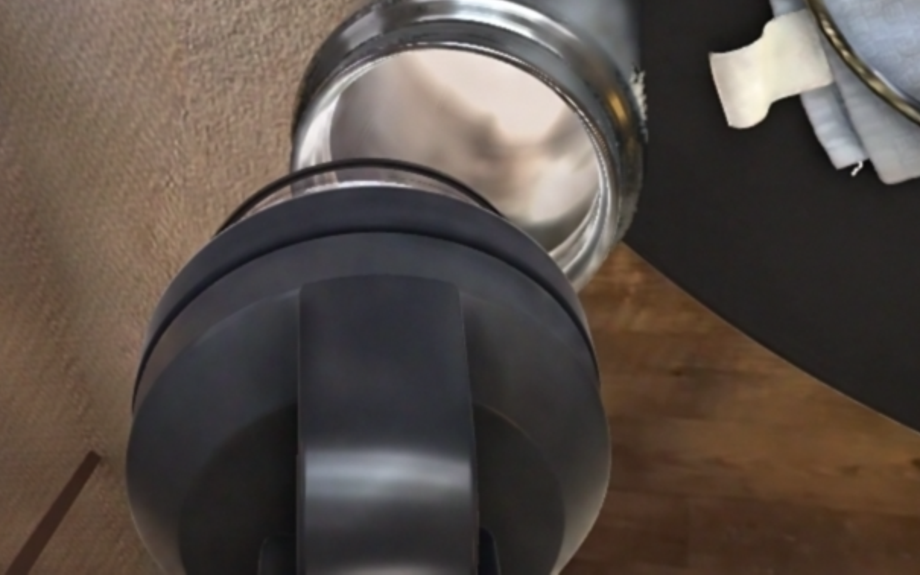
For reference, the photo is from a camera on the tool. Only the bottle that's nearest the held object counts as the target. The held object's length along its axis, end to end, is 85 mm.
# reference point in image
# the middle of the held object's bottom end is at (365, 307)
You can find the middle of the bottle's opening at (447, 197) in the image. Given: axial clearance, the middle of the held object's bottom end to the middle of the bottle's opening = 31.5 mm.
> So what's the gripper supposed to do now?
Swing the held object's tail end 14 degrees to the left and 6 degrees away from the viewer, pivoting on its leading end. Shift the held object 8.1 mm to the right and 11.1 mm toward the viewer. Then slide it straight in.
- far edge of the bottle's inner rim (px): (402, 314)
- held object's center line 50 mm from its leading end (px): (372, 506)
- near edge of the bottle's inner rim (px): (500, 60)
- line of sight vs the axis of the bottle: 32 degrees
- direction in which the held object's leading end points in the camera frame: [-0.05, -0.38, 0.92]
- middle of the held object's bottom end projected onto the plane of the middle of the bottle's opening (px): (399, 223)
